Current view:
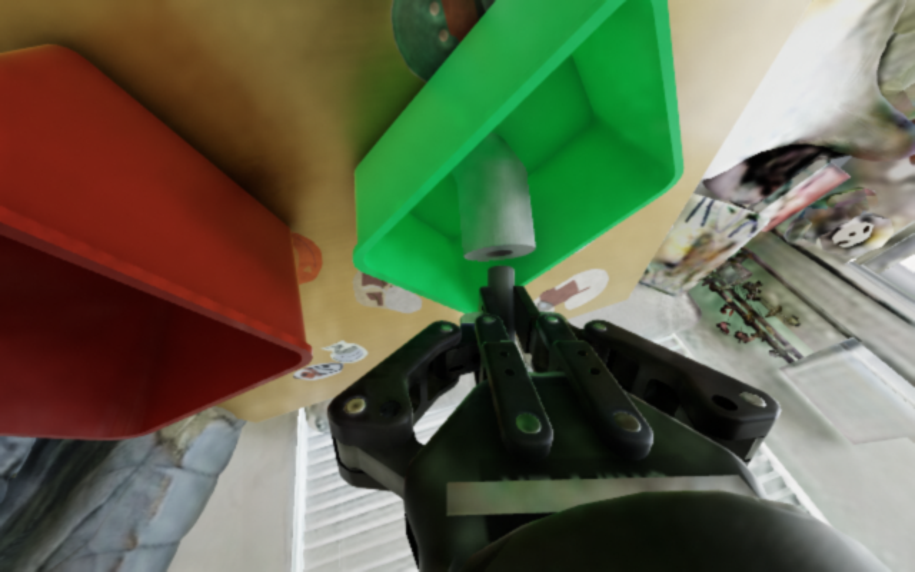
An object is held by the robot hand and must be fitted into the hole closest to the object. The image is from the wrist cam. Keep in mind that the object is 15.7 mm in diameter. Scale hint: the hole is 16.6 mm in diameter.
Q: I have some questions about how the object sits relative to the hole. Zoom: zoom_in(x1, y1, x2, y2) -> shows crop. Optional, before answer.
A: zoom_in(450, 190, 600, 340)
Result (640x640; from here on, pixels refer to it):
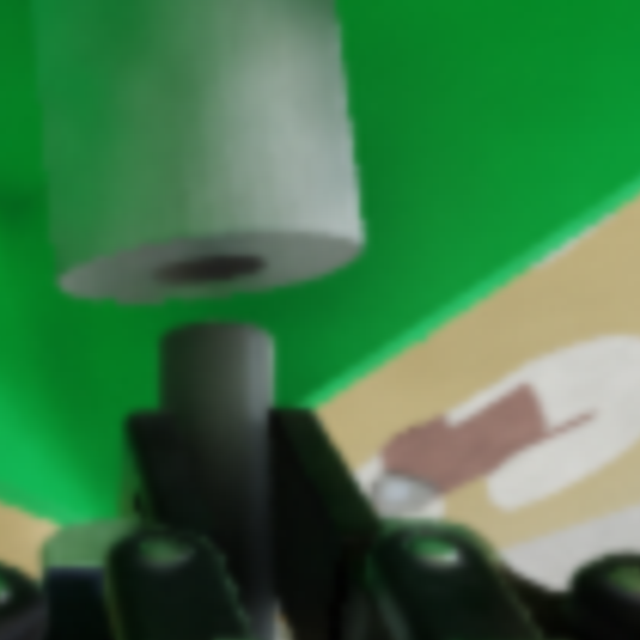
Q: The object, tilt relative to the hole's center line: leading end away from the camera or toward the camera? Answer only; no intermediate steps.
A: away
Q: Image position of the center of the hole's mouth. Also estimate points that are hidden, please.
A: (206, 270)
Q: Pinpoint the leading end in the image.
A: (213, 331)
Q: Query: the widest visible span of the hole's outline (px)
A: 123 px
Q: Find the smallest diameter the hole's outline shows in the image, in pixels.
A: 25 px
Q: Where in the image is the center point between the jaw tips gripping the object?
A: (212, 472)
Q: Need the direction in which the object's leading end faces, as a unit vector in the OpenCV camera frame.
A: [0.01, -0.98, 0.18]
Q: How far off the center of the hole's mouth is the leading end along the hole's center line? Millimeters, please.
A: 8.3 mm
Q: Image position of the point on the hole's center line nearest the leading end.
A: (212, 329)
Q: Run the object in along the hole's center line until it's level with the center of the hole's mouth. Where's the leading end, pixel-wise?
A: (207, 273)
